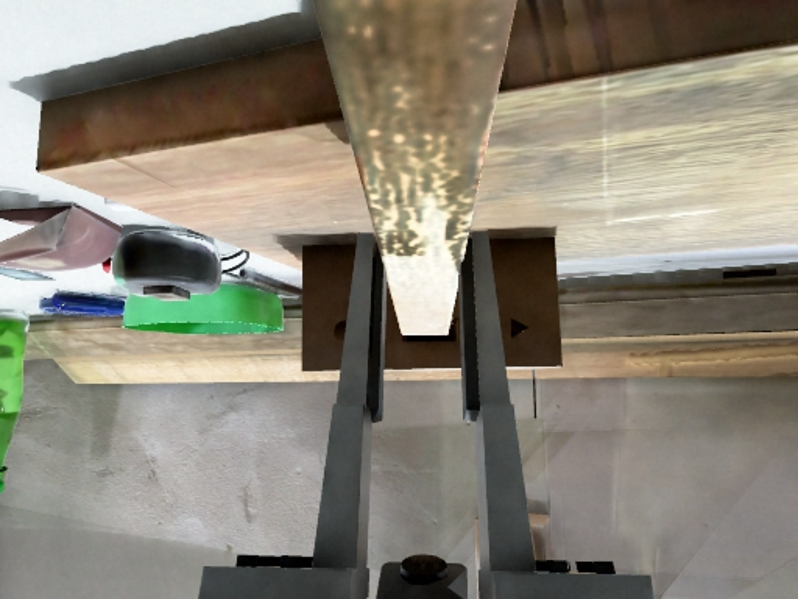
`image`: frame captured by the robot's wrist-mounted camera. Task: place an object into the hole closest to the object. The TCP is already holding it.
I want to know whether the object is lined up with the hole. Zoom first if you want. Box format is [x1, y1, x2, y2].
[350, 250, 510, 410]
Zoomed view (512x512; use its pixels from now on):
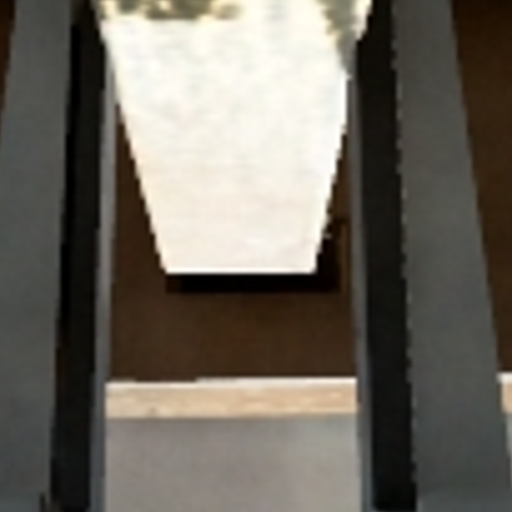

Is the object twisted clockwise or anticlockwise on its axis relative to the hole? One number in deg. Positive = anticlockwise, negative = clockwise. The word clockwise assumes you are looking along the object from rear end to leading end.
-1

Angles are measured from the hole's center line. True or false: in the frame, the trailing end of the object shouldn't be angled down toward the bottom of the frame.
False

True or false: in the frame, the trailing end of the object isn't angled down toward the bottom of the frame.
True

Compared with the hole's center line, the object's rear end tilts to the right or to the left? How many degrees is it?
1° right
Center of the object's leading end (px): (238,254)
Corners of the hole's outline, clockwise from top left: (164,220), (346,216), (348,291), (165,294)
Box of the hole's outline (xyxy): [164, 216, 348, 294]
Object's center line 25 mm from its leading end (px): (237,217)
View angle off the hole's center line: 5°

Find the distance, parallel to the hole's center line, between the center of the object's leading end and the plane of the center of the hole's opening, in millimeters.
Hard to tell when looking along the axis: about 0 to 22 mm. A side view would settle it.
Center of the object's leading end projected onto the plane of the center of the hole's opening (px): (239,256)
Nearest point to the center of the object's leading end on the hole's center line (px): (255,252)
